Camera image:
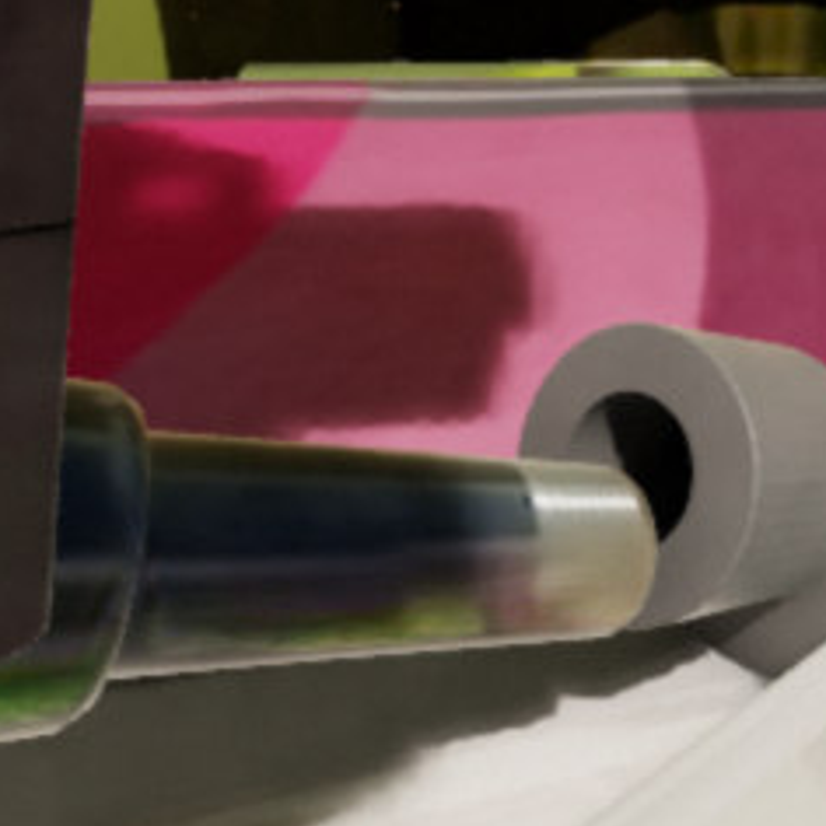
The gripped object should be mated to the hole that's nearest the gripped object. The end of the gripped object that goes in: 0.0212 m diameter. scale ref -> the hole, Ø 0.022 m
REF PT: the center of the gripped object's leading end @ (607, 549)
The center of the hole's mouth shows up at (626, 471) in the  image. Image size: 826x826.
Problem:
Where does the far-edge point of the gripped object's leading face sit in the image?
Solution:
(560, 553)
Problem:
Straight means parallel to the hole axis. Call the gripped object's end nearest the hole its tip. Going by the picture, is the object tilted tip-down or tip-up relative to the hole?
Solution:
tip-down
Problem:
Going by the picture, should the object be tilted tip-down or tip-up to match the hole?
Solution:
tip-up
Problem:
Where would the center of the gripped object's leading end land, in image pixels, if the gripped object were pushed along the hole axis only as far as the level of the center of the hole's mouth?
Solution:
(645, 544)
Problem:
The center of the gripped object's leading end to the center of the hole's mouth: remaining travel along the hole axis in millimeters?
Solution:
8.2 mm
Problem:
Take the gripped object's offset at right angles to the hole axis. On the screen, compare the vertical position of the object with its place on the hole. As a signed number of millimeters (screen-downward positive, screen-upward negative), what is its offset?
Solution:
+9.8 mm
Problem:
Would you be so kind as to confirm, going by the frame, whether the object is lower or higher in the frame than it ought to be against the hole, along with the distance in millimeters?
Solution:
Lower, 9.8 mm
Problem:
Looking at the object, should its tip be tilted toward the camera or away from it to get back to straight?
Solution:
away
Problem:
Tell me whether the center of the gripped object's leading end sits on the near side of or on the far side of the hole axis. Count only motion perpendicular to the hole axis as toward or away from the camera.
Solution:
near side
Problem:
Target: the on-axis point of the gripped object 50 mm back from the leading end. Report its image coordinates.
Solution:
(188, 548)
